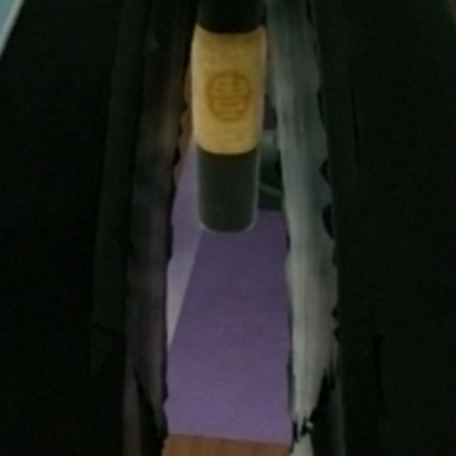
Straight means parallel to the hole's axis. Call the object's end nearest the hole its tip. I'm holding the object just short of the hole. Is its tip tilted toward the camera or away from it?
Away from the camera.

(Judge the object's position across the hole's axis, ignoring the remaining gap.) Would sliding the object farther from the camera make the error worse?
No

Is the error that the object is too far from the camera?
No

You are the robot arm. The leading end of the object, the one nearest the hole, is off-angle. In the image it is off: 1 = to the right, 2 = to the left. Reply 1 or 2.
1

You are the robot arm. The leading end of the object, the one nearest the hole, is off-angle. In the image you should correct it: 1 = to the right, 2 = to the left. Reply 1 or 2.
2

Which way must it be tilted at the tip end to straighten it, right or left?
left

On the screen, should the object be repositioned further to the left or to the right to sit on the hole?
It should be repositioned further to the right.

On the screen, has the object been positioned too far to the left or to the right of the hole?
It has been positioned too far to the left.
